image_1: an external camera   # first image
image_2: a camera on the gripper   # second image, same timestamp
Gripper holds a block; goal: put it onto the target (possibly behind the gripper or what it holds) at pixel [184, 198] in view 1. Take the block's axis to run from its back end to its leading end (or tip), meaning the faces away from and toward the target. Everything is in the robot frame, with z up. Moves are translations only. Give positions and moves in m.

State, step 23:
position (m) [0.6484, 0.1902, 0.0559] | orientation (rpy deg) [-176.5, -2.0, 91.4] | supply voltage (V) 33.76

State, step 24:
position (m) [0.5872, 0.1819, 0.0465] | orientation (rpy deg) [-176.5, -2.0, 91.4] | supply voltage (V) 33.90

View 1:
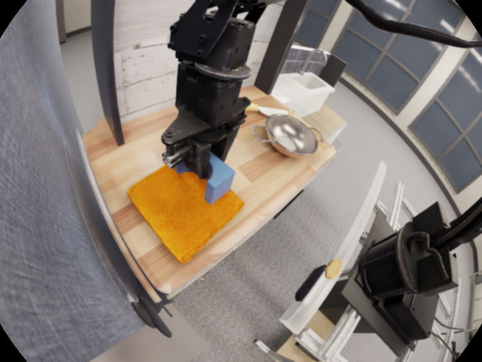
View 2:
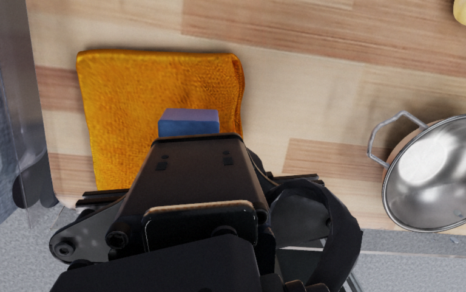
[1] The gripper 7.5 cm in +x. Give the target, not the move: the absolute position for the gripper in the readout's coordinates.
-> [0.6622, 0.1819, 0.0465]
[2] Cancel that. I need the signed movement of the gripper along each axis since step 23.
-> [-0.0612, -0.0083, -0.0094]
